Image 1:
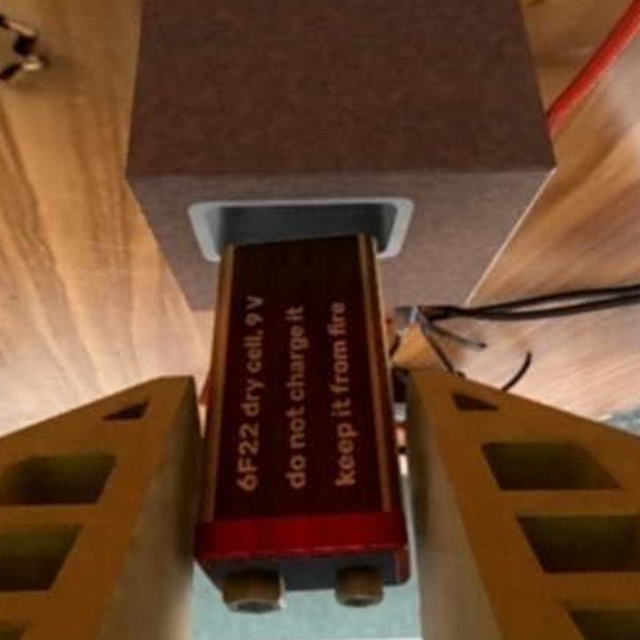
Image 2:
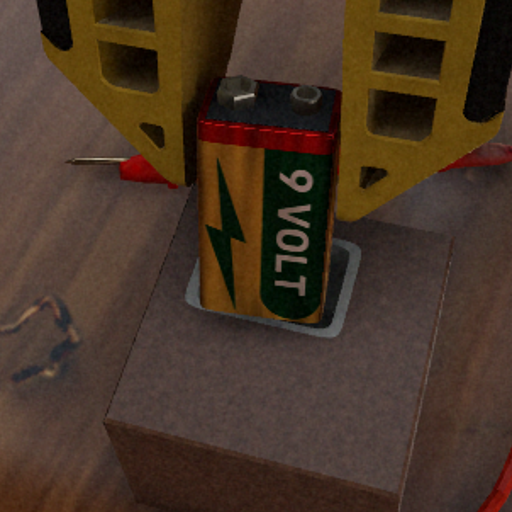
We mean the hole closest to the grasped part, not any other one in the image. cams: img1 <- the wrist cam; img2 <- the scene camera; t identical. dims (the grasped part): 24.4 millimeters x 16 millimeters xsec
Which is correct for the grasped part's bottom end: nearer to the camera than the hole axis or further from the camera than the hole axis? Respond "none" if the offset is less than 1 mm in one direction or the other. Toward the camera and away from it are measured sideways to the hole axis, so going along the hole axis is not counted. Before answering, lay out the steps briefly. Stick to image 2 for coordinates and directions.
Image 2: leading end at (265, 291), hole at (273, 274)
Image 1: leading end at (301, 266), hole at (301, 232)
Let g be the gap along the axis, d the offset away from image 2's camera, and s the offset to the right in image 2
s ≈ -2.1 mm
In image 2 it looks -3.3 mm out along the axis: 0.51 g + 0.86 d + 0.01 s = -3.3
In image 1 it looks 5.5 mm out along the axis: 0.91 g - 0.39 d - 0.13 s = 5.5
Solving: g = 3.3 mm, d = -5.8 mm
Answer: Nearer
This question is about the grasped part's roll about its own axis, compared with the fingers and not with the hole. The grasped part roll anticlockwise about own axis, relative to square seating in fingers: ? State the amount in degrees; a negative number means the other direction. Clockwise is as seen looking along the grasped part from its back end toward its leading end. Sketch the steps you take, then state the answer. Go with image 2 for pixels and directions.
Across its leading end, its midline runs from (205, 283) to (325, 299)
Square in the fingers, that would run from (207, 279) to (324, 304)
So it's rolled about 7° anticlockwise
Answer: 7
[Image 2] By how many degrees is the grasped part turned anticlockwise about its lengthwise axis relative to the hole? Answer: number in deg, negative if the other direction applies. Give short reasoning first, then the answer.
Across its leading end, its midline runs from (205, 283) to (325, 299)
Matched to the hole, that would run from (207, 278) to (324, 304)
So it's rolled about 7° anticlockwise
Answer: 7
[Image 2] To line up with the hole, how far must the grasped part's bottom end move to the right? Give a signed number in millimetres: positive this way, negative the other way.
2.1
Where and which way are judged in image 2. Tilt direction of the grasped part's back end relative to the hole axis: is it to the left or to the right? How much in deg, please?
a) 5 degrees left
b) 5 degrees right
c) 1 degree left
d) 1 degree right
b
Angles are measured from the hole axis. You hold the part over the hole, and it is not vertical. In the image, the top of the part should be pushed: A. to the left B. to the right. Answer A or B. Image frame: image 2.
A
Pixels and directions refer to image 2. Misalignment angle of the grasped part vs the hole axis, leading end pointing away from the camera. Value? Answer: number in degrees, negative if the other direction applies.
-16
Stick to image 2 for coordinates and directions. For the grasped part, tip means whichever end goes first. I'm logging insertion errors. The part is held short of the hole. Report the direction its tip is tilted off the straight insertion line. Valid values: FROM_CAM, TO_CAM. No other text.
TO_CAM
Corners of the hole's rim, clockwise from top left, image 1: (201, 207), (400, 201), (385, 254), (217, 259)
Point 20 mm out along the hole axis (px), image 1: (305, 360)
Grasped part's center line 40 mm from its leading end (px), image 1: (305, 526)
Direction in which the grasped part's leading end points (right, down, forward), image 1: [-0.01, -0.72, 0.70]
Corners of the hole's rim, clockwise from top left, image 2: (221, 220), (352, 248), (329, 332), (193, 300)
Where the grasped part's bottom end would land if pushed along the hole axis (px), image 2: (265, 299)
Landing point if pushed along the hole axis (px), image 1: (301, 248)
